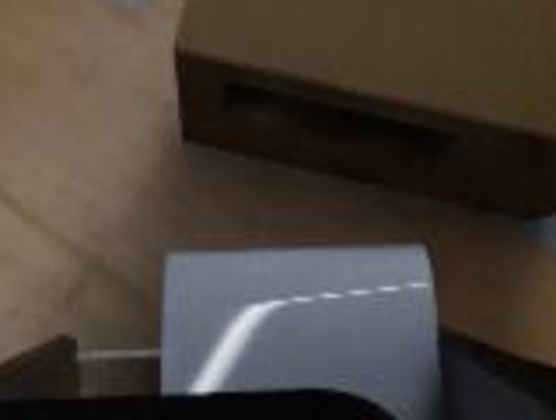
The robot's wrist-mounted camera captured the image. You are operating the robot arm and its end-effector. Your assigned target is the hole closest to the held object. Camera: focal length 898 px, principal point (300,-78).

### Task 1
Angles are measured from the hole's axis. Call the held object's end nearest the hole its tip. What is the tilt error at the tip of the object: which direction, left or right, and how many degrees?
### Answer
Left, 14°
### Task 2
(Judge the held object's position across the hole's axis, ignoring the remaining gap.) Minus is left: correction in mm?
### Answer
2.4 mm
